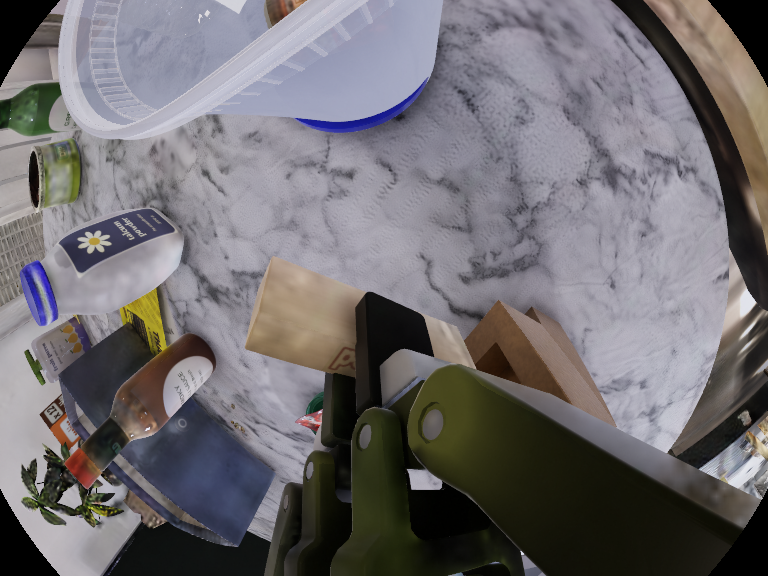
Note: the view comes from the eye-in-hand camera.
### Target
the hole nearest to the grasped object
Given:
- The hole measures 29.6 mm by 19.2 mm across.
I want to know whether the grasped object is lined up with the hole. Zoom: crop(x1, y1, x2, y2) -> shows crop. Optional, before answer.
crop(200, 170, 580, 550)
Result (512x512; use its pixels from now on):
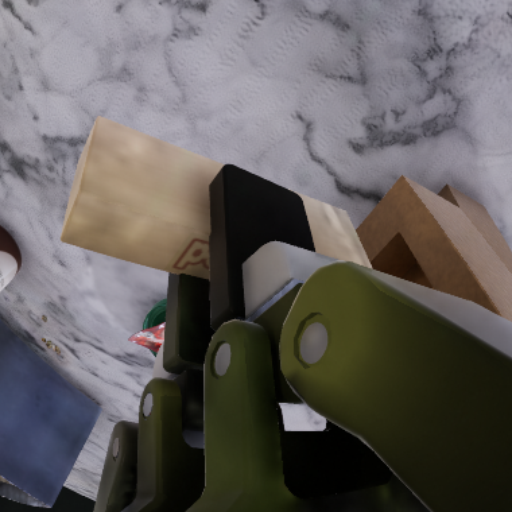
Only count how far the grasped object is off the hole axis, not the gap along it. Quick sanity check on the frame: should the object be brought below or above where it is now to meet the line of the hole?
Below
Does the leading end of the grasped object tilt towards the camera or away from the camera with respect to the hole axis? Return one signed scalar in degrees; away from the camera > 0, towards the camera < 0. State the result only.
4
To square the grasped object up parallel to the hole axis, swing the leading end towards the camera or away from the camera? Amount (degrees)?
4° towards
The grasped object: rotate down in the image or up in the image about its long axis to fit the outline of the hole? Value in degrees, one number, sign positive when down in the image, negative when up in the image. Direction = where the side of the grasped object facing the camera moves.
-5
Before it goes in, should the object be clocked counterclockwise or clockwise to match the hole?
counterclockwise
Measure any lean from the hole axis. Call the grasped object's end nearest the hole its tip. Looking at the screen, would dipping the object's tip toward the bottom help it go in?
Yes
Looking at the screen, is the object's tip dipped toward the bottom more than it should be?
No
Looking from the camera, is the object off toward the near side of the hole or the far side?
Near side
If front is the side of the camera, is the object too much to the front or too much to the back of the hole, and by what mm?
Too much to the front, 2 mm.
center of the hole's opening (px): (397, 280)
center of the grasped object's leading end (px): (344, 258)
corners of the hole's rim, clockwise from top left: (399, 231), (437, 295), (394, 334), (364, 268)
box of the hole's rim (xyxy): [364, 231, 437, 334]
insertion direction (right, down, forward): [0.85, 0.38, 0.37]
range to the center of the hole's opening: 13.6 cm
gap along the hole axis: 26 mm
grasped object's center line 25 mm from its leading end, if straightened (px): (272, 232)
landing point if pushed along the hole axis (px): (402, 277)
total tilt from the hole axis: 5°
